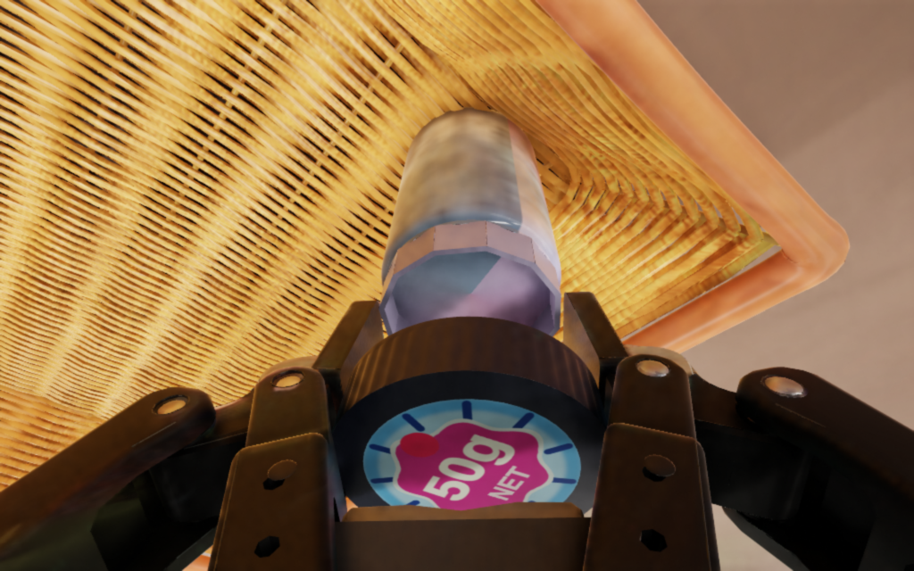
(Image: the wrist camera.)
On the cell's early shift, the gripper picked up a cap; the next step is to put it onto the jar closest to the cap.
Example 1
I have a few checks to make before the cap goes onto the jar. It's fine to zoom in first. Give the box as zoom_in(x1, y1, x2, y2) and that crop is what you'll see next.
zoom_in(280, 180, 620, 520)
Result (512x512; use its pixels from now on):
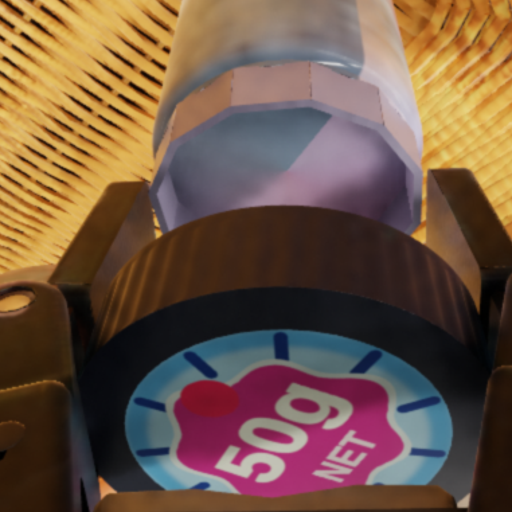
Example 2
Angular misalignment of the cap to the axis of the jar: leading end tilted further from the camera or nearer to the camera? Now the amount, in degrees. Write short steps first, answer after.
If it were straight, the cap would be seen about 58° from end-on
It's seen about 50° from end-on
Its back end leans 58 - 50 = 8° nearer to the camera, so its leading end points further from the camera
Final answer: 8 degrees further
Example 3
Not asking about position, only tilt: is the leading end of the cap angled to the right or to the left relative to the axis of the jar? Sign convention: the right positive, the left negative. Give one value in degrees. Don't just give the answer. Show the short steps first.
Leading end at [287, 351]
10 mm back along its center line: [286, 415]
If it were straight, that would be at [287, 421]
The difference has a component of 0.8 px to the left
At about 7.96 px/mm, that's 0.8 / 7.96 = 0.1 mm
Its back end leans asin(0.1 / 10) = 1° that way, so its leading end points to the right
Final answer: 1
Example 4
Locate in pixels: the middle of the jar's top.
[286, 208]
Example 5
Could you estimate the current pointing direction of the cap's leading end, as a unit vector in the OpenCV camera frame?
[0.04, -0.56, 0.82]
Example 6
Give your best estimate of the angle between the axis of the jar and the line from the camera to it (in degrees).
46
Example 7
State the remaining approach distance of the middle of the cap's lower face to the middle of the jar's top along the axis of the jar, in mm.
26.9 mm
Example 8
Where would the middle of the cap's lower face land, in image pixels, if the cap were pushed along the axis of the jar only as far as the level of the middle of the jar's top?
[287, 209]
